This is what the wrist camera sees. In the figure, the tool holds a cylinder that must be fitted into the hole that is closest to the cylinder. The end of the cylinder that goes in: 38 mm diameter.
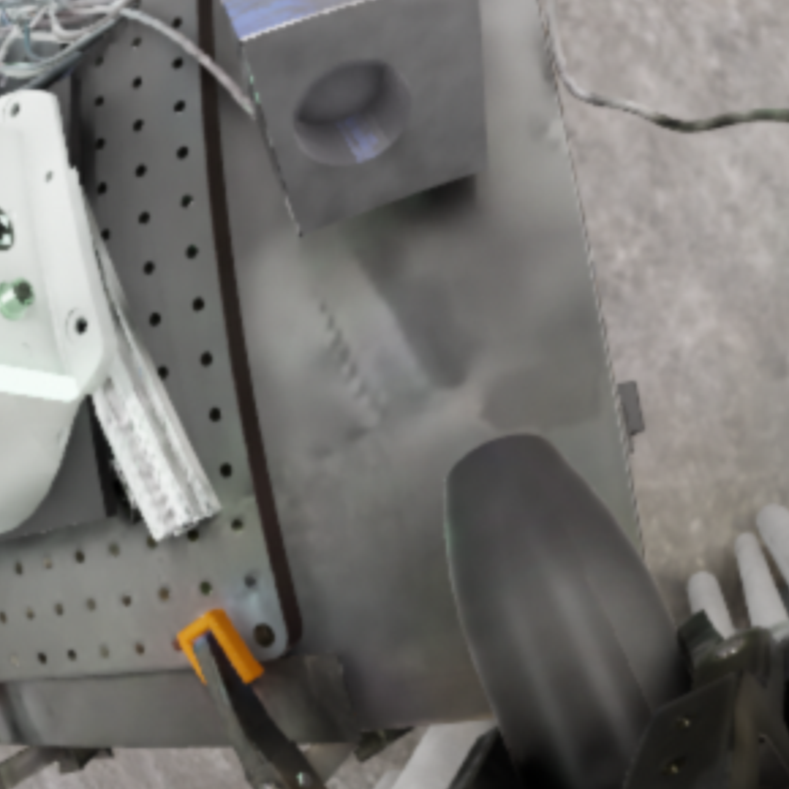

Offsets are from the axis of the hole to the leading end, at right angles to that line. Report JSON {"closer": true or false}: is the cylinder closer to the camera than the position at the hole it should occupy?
{"closer": true}
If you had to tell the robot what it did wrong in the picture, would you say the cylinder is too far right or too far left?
I'd say it's too far left.
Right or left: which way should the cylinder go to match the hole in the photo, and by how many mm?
Right, 13 mm
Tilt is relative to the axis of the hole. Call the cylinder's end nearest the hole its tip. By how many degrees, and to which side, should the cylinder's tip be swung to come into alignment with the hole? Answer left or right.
5 degrees, left
